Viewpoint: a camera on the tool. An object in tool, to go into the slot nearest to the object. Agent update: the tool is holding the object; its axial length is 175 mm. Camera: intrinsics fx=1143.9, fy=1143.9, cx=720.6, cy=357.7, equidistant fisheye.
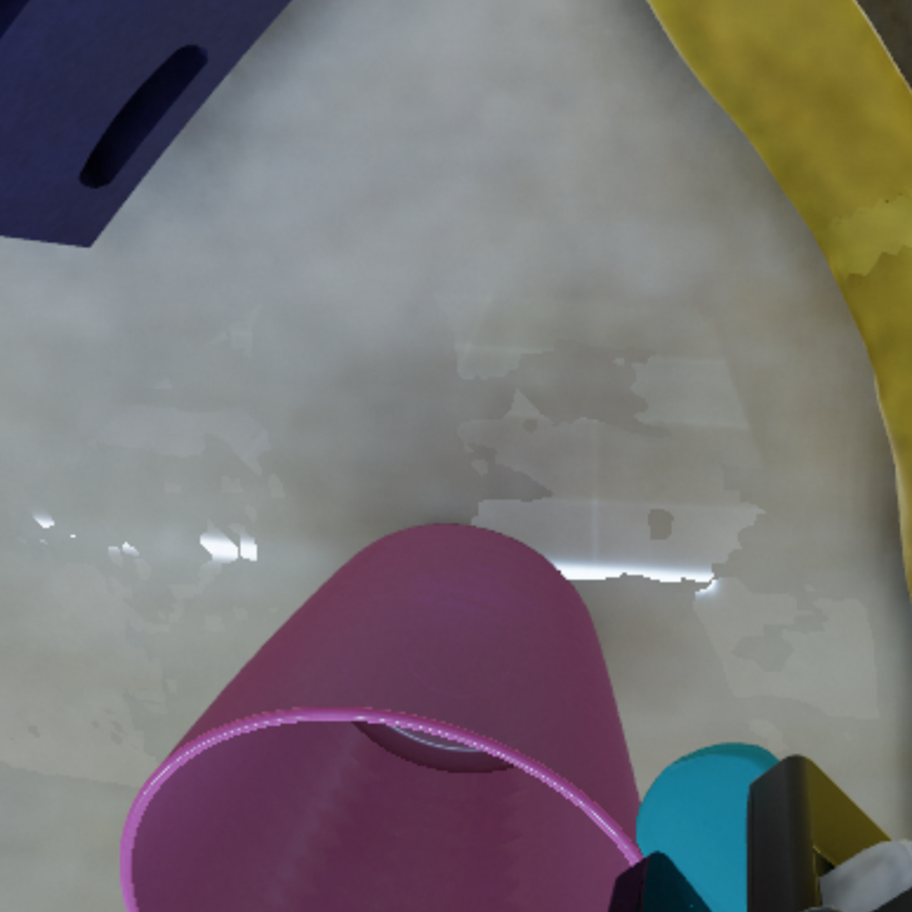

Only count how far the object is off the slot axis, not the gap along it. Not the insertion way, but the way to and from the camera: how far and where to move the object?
6.3 mm closer to the camera
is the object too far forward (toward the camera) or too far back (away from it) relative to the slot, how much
too far back, 6.3 mm
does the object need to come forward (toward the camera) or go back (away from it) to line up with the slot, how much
forward, 6.3 mm
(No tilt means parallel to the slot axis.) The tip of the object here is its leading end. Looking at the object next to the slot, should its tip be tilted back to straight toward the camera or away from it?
Its tip should be tilted back toward the camera.
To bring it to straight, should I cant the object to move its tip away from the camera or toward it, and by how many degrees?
Tip toward the camera, 8°
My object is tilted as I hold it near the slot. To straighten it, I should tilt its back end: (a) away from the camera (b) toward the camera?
a
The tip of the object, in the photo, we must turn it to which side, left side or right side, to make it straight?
left
